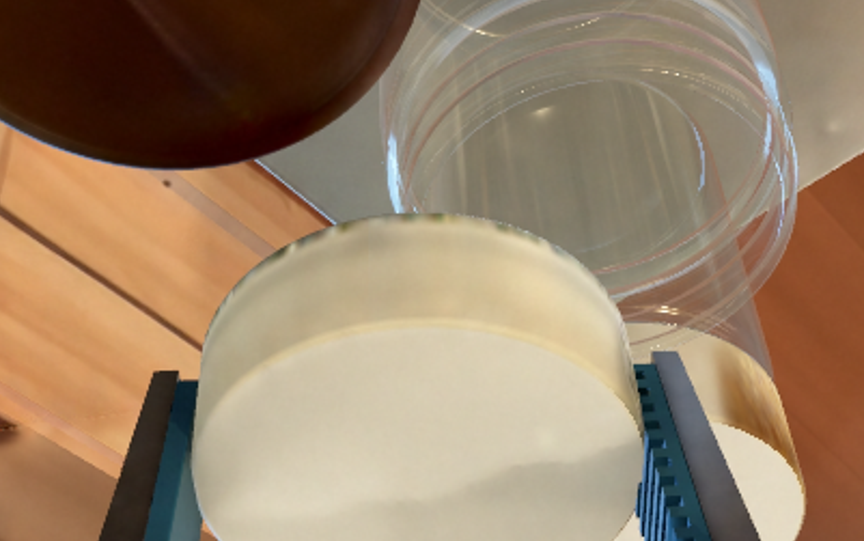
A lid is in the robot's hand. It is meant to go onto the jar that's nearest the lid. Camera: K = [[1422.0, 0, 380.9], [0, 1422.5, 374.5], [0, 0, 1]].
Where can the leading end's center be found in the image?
(415, 375)
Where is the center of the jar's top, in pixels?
(599, 232)
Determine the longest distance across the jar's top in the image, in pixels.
397
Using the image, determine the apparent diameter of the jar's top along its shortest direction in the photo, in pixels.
294
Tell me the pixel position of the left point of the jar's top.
(405, 255)
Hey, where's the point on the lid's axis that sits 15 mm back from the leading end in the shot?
(418, 455)
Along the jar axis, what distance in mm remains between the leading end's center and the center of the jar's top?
13.2 mm
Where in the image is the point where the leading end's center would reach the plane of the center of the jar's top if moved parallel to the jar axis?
(412, 311)
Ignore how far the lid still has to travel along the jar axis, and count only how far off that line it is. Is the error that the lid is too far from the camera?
Yes
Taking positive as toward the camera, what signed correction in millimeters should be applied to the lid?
+11.3 mm
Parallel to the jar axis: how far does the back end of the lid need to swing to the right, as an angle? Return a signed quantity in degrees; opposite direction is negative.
0
